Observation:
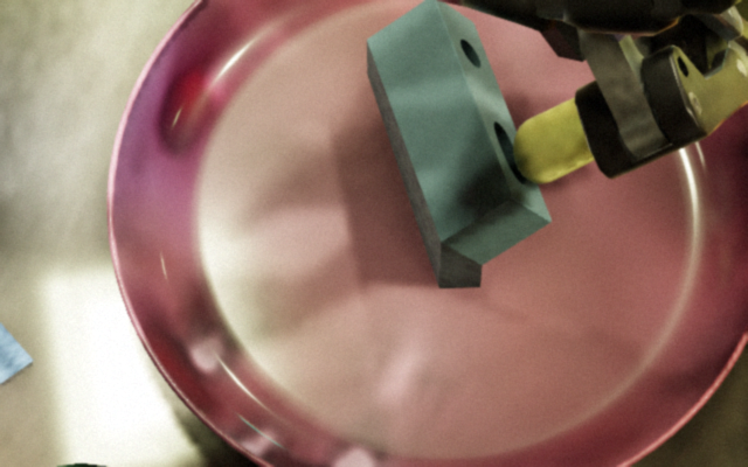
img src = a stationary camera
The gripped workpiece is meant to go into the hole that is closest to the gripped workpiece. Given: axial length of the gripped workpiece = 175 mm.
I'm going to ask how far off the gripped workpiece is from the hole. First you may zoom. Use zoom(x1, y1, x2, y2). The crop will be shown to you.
zoom(460, 90, 600, 230)
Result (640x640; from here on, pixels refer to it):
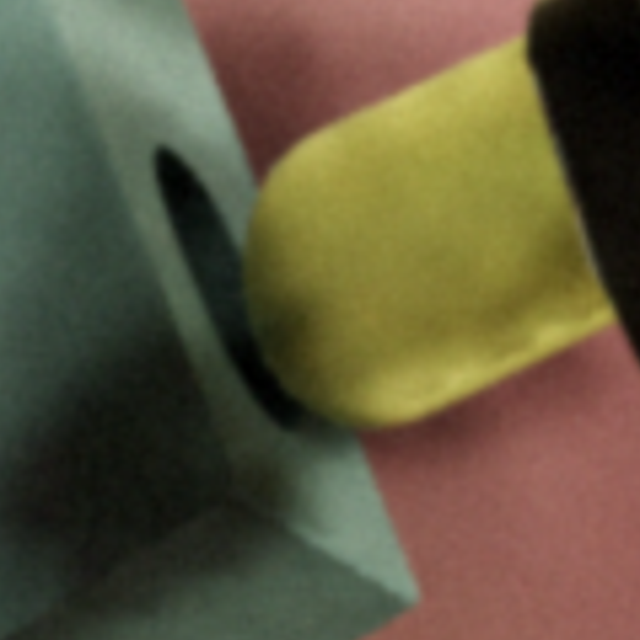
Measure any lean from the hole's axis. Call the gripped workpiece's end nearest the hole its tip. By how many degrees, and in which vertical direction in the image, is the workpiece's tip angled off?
7° up
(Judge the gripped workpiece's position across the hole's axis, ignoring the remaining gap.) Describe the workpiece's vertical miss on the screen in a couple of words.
Too far down
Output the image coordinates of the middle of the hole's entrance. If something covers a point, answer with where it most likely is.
(226, 287)
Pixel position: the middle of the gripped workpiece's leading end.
(254, 329)
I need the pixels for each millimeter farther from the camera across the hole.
5.0
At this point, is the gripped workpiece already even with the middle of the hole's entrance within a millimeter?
yes
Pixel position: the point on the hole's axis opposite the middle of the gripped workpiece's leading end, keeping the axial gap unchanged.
(235, 282)
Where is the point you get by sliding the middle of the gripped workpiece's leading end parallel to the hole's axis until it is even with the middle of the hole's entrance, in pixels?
(245, 334)
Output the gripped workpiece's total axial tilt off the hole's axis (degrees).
7°
